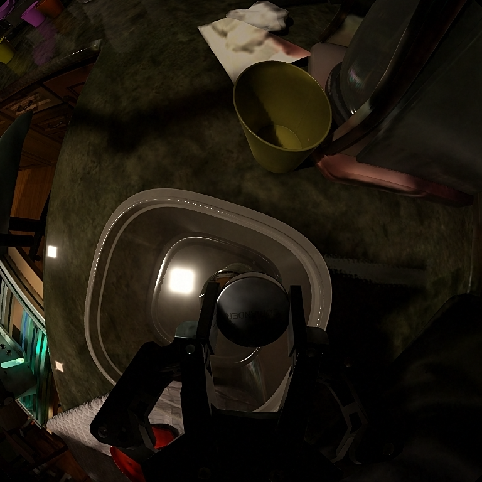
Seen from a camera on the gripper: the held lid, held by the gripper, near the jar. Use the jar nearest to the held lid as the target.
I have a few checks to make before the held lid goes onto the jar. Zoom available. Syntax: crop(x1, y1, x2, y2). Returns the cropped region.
crop(150, 210, 340, 400)
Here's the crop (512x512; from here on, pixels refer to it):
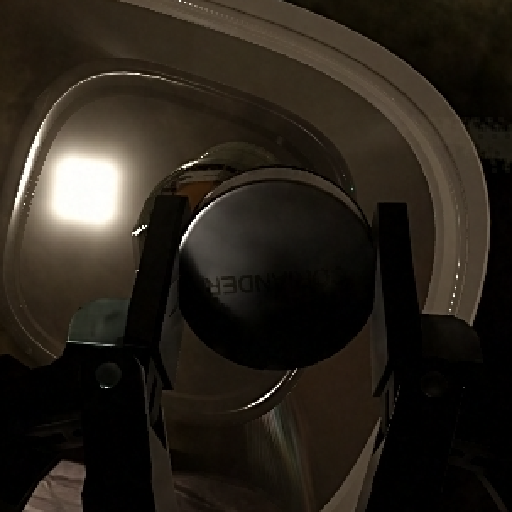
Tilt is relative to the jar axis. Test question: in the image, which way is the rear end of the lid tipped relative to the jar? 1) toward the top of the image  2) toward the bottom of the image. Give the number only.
2
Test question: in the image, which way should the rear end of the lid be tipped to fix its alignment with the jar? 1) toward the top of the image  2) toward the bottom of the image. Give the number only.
1
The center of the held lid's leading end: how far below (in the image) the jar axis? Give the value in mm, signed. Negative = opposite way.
0.0
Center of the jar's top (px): [205, 249]
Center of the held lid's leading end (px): [277, 259]
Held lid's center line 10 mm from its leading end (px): [275, 273]
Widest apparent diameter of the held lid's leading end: 194 px
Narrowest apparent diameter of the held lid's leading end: 182 px
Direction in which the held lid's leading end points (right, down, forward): [0.09, -0.03, 1.00]
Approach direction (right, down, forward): [0.08, 0.02, 1.00]
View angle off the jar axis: 16°
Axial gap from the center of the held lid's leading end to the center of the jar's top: 8.1 mm
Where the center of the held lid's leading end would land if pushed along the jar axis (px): [278, 251]
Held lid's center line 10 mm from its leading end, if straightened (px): [275, 271]
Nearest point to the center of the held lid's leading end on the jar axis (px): [200, 257]
